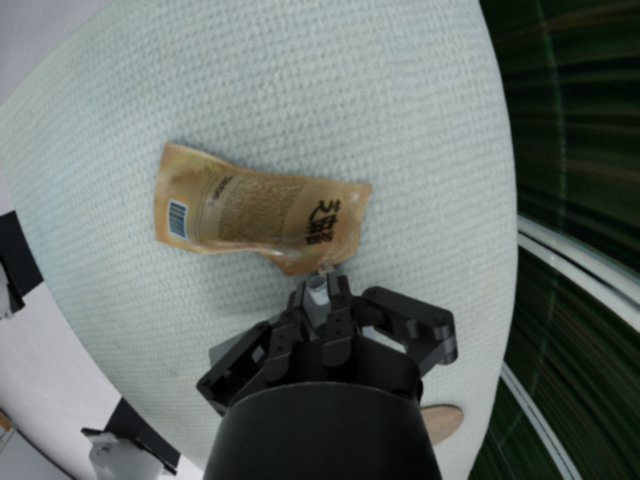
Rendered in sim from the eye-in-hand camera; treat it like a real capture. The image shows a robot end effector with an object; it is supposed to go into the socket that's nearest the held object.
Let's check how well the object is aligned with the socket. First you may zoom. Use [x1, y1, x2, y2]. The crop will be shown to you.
[300, 260, 400, 360]
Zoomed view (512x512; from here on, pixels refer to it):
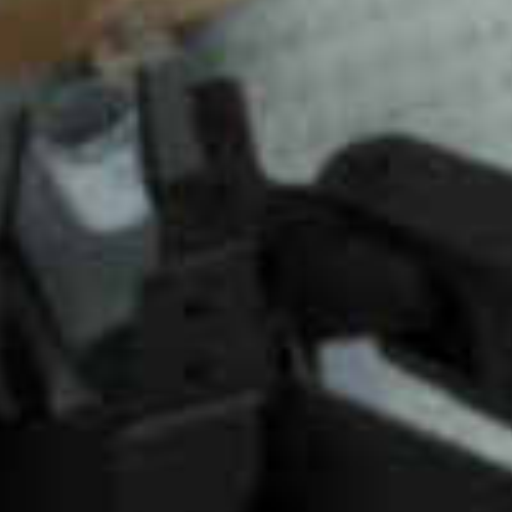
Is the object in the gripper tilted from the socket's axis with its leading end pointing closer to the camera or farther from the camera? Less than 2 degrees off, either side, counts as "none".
farther
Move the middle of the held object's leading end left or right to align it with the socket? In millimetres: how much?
left, 9.2 mm
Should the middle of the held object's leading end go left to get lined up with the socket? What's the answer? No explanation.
yes
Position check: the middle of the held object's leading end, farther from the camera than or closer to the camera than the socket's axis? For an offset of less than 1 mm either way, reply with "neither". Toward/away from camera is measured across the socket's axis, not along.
neither
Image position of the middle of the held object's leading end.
x=125, y=195
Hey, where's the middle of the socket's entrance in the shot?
x=126, y=357
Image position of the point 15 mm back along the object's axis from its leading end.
x=88, y=117
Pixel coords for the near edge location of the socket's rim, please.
x=138, y=389
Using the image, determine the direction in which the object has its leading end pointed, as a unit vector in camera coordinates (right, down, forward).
[0.35, 0.83, 0.44]
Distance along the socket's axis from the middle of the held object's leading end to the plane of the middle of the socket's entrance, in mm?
26.9 mm
